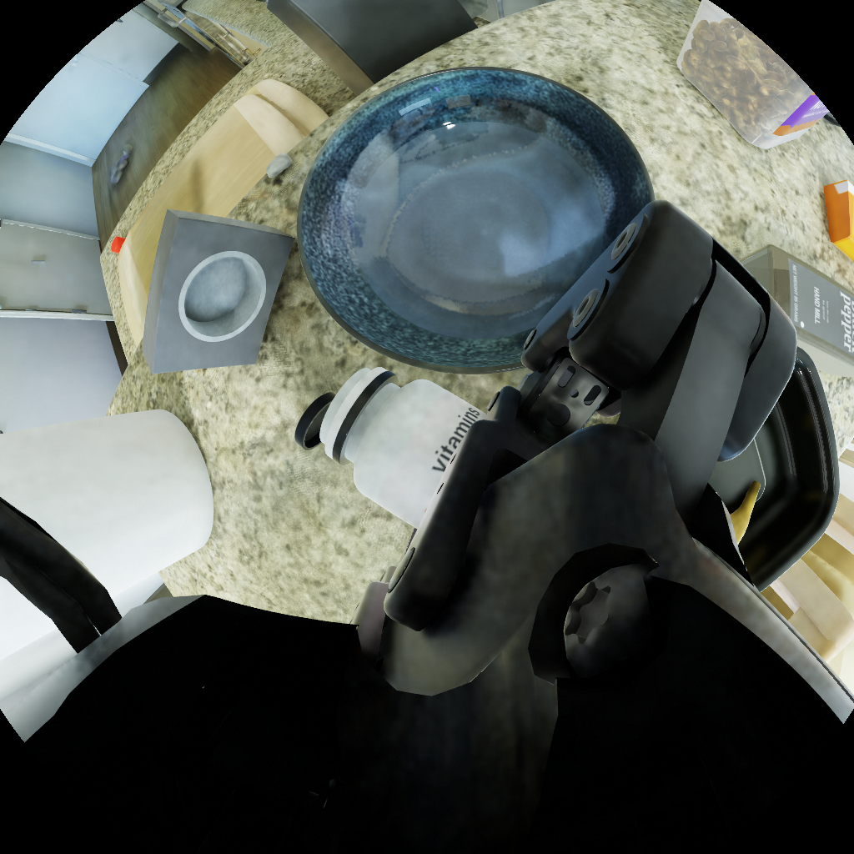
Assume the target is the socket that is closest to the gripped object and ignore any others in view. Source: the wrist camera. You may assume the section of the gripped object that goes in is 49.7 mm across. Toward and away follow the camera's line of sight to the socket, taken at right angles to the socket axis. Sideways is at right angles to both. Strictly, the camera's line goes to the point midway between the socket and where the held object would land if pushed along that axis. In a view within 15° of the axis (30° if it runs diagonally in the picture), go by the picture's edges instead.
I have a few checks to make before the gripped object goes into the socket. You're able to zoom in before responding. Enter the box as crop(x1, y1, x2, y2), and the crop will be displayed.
crop(130, 180, 520, 570)
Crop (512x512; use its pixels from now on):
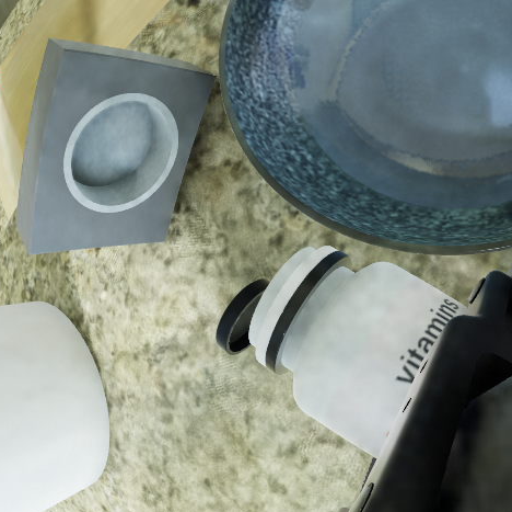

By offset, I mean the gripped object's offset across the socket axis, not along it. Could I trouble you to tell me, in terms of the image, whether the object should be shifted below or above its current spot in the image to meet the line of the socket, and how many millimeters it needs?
Below, 2.7 mm

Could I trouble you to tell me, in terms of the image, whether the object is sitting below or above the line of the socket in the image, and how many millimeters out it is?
Above, 2.7 mm

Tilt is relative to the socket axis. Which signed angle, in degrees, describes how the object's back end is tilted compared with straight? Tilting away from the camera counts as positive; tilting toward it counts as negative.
+14°

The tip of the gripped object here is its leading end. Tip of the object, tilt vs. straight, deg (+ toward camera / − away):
14°

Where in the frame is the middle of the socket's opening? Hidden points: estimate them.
(123, 155)

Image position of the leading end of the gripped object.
(283, 297)

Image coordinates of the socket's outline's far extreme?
(154, 184)

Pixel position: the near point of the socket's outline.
(89, 121)

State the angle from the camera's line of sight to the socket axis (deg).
31

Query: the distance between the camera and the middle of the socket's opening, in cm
23.0 cm

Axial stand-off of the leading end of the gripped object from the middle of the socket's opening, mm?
122.0 mm

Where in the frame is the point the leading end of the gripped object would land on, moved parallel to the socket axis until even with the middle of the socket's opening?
(126, 149)

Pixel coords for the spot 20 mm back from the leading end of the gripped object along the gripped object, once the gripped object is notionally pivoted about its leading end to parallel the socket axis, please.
(328, 337)
